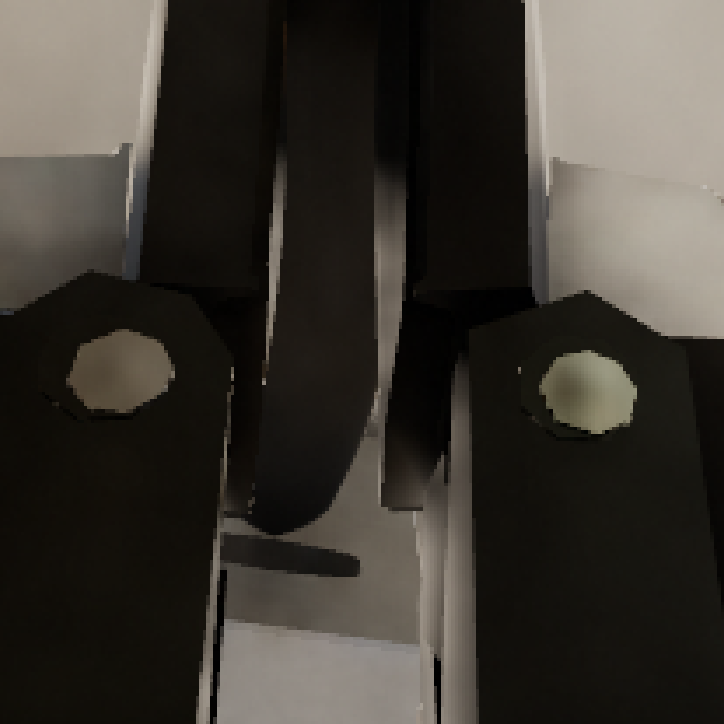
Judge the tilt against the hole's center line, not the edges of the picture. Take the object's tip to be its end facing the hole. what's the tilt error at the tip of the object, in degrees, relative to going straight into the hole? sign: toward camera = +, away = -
-23°

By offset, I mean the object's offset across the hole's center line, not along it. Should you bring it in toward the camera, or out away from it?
In toward the camera

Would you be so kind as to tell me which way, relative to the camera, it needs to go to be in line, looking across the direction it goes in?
Toward the camera

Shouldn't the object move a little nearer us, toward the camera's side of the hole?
Yes

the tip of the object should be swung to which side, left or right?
left

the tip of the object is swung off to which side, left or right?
right
